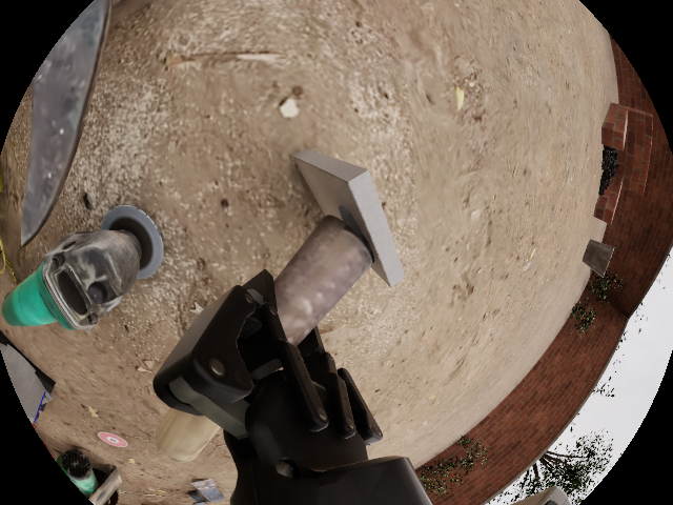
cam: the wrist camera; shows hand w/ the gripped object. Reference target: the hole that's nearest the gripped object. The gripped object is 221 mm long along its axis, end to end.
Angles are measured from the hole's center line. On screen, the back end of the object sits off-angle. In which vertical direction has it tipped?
Down
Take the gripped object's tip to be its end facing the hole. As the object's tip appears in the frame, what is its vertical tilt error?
Tip tilted up
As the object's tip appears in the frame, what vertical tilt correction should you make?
Tip tilted down
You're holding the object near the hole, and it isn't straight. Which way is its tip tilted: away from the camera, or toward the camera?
away
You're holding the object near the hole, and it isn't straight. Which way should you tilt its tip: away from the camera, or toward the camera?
toward
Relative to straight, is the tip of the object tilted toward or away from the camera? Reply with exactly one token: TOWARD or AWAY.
AWAY
